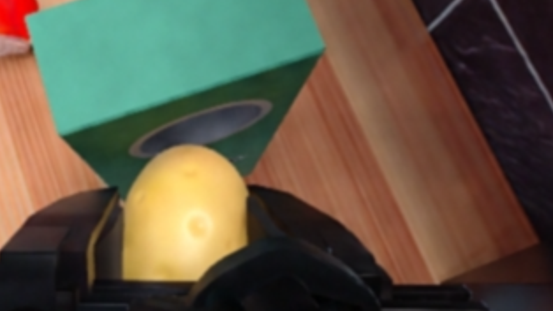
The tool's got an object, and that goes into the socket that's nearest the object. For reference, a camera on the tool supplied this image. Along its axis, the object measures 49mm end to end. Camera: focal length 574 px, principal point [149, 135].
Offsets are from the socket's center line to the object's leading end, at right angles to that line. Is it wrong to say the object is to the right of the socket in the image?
Yes

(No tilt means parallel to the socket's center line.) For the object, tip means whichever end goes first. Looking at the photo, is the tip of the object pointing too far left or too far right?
It's pointing too far right.
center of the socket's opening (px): [200, 130]
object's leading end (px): [192, 146]
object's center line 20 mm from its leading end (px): [187, 226]
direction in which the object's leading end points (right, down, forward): [0.08, -0.97, 0.24]
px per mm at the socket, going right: 4.0
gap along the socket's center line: 3 mm
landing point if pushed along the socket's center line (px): [188, 135]
